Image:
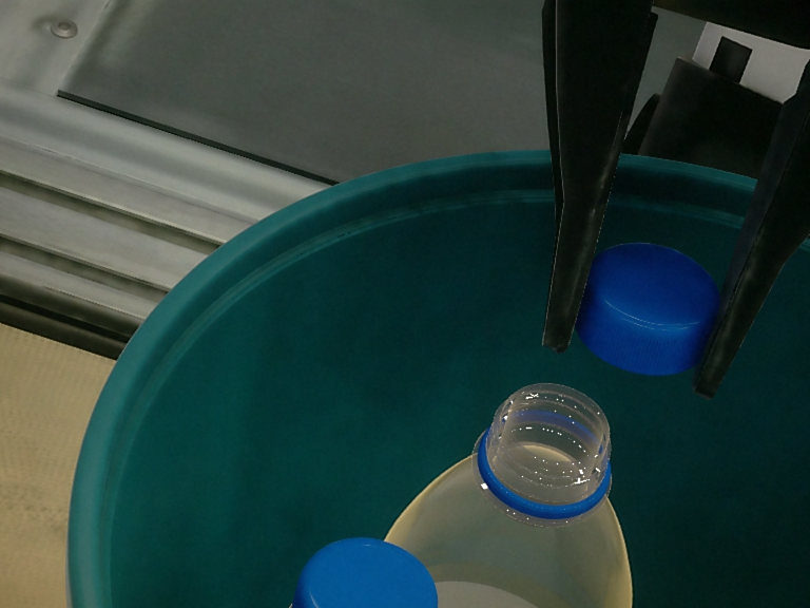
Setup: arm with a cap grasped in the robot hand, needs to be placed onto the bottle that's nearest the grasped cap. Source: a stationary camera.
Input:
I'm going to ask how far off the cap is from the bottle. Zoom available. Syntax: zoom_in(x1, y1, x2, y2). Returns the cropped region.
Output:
zoom_in(420, 240, 770, 590)
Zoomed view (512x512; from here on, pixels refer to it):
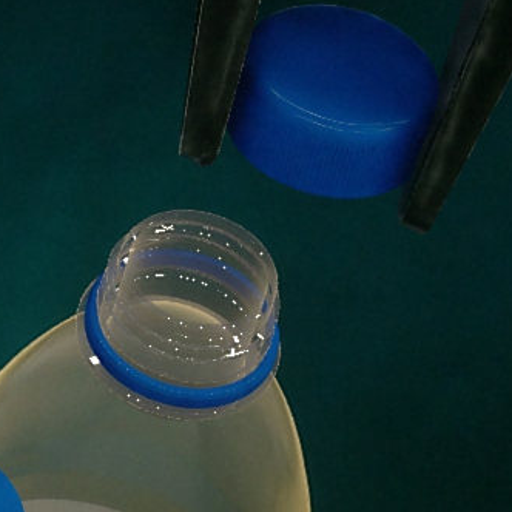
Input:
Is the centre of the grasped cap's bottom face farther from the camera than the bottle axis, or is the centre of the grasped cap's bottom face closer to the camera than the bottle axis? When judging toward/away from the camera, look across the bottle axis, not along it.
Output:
Farther
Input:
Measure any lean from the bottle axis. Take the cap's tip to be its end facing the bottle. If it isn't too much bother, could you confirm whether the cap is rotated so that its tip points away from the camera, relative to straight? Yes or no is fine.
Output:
No
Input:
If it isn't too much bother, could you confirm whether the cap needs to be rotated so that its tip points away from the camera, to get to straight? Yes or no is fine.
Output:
Yes
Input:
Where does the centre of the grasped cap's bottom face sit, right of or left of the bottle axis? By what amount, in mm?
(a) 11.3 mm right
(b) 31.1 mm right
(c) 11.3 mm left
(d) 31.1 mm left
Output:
a
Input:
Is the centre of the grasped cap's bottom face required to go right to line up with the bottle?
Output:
No
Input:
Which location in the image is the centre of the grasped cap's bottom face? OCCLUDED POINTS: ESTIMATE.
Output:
(324, 128)
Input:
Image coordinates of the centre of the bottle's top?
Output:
(199, 268)
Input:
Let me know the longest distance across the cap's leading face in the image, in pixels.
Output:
205 px
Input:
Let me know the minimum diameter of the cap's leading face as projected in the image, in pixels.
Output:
130 px
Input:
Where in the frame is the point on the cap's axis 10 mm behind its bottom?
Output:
(338, 78)
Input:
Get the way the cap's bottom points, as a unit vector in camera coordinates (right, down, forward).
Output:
[-0.16, 0.74, 0.65]
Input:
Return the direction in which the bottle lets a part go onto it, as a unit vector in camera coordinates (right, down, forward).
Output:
[-0.17, 0.69, 0.70]
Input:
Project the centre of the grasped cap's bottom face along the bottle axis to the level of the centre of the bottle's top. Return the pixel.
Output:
(282, 252)
